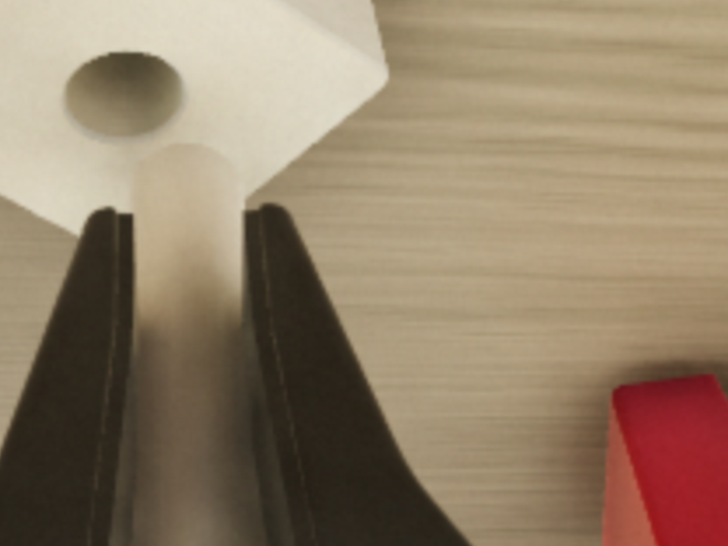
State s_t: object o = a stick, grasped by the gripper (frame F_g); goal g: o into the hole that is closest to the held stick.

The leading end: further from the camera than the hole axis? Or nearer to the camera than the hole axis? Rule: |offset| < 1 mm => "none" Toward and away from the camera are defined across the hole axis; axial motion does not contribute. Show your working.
Leading end at (185, 190), hole at (124, 101)
Gap along the axis ≈ 5.8 mm
Pushed straight in, it lands at (179, 139)
Its miss has a component of 42.8 px further from the camera
Scale that way ≈ 9.32 px/mm
Offset = 42.8 / 9.32 = 4.6 mm
Answer: Further
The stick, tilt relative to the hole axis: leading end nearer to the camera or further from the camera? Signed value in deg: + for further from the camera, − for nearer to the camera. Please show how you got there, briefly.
If it were straight, the stick would be seen about 45° from end-on
It's seen about 33° from end-on
Its tail end leans 45 - 33 = 12° nearer to the camera, so its leading end points further from the camera
Answer: 12
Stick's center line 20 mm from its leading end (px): (191, 347)
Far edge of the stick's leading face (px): (188, 238)
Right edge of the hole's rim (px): (185, 95)
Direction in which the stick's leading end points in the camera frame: [0.00, -0.52, 0.85]
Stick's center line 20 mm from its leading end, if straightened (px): (207, 391)
